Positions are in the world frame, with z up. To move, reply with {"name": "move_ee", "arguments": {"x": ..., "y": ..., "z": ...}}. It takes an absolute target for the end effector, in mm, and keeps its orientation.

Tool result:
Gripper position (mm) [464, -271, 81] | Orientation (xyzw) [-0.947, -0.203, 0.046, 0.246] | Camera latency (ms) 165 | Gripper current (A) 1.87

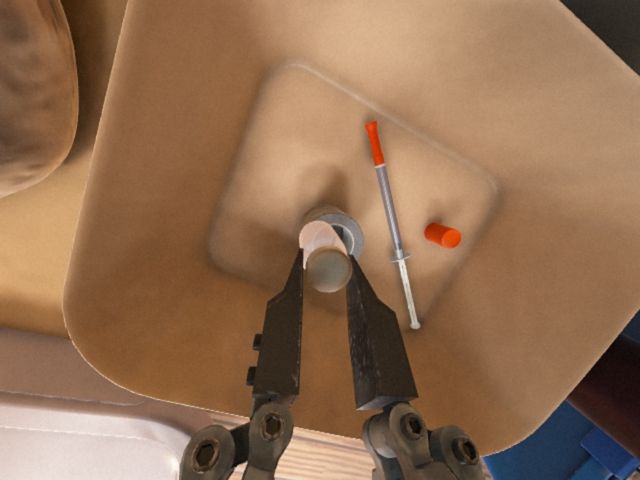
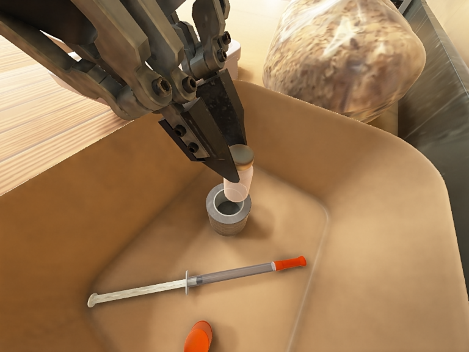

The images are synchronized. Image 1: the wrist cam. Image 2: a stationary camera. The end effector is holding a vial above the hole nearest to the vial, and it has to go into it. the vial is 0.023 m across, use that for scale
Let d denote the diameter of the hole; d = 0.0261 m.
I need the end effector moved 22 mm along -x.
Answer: {"name": "move_ee", "arguments": {"x": 442, "y": -271, "z": 81}}
